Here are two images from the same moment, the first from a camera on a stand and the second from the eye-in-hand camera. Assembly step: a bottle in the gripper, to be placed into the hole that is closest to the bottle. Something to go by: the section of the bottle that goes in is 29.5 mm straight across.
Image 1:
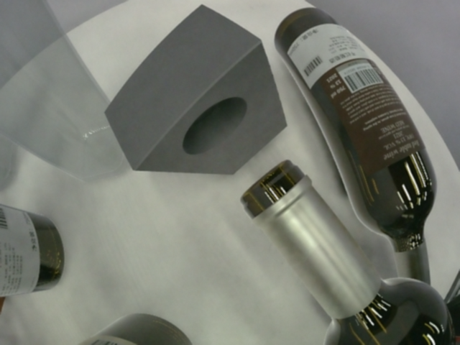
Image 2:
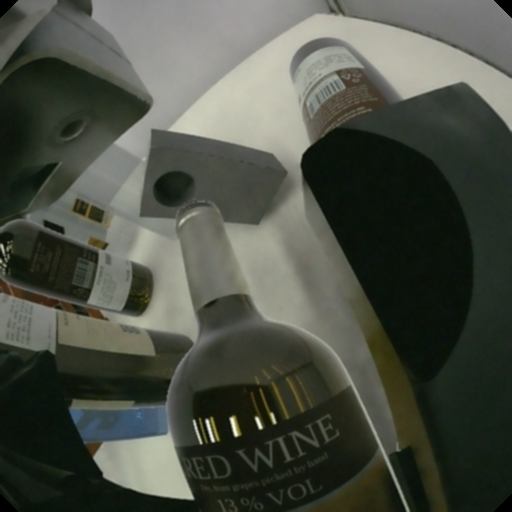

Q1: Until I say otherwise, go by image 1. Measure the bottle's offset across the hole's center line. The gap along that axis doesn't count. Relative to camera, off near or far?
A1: Far

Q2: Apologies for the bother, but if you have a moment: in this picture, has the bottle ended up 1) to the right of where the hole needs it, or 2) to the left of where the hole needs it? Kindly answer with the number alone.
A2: 1
